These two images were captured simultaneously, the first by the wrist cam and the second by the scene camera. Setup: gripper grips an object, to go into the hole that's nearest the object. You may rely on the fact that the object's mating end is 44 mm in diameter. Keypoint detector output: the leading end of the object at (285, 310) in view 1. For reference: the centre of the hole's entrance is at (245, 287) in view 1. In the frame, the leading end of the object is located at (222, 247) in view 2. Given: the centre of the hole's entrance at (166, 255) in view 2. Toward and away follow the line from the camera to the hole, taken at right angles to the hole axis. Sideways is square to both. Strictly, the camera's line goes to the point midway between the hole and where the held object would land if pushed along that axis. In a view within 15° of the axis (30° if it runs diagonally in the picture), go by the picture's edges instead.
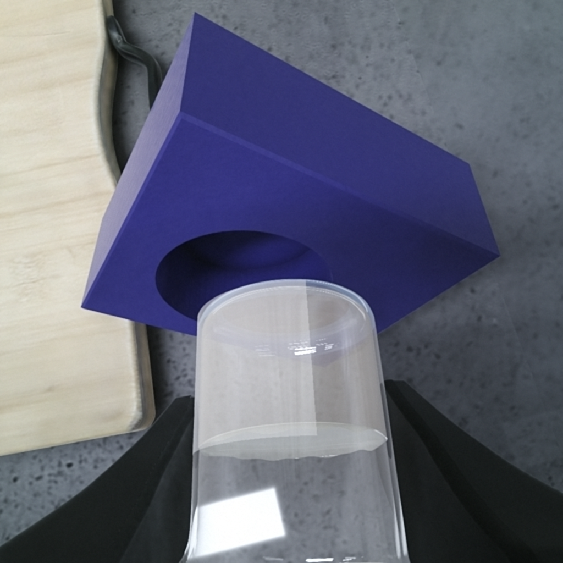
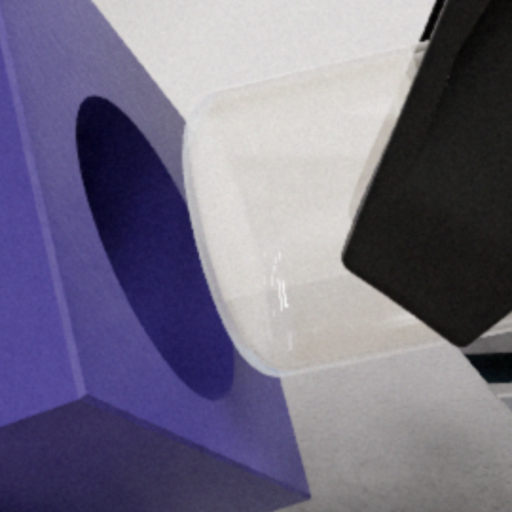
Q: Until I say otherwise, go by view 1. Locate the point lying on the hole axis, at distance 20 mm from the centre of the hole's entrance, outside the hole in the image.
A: (243, 358)

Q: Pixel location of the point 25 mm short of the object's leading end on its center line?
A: (290, 408)

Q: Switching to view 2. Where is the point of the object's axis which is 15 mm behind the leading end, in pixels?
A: (314, 227)

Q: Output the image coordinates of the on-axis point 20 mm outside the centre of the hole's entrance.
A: (291, 208)

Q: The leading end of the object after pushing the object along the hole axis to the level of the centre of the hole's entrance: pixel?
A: (189, 259)

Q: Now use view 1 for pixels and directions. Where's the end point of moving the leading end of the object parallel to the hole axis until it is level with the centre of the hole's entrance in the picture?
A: (285, 290)

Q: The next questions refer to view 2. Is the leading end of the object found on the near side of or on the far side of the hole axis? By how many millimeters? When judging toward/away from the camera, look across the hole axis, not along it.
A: 10.4 mm to the far side

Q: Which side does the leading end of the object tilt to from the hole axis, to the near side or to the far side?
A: near side

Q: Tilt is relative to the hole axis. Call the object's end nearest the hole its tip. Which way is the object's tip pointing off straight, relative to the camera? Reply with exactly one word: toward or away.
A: toward

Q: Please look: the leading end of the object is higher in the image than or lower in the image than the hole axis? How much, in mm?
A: 1.8 mm lower

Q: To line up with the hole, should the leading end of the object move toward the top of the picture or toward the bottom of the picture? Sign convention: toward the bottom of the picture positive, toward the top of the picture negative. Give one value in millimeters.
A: -1.8
